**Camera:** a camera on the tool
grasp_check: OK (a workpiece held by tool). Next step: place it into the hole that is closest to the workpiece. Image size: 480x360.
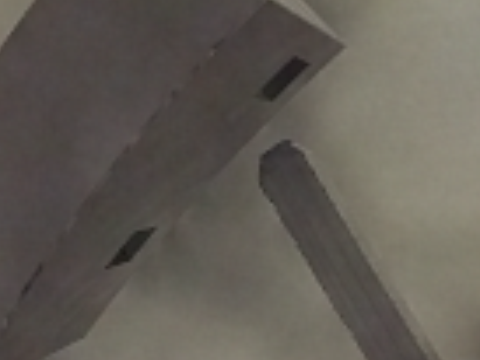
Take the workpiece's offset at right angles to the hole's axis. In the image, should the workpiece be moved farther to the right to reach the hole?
Yes
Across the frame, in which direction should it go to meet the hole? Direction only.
right
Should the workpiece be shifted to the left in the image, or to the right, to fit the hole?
It should be shifted to the right.
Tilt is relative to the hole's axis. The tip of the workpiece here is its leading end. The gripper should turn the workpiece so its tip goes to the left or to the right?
So the tip goes to the left.
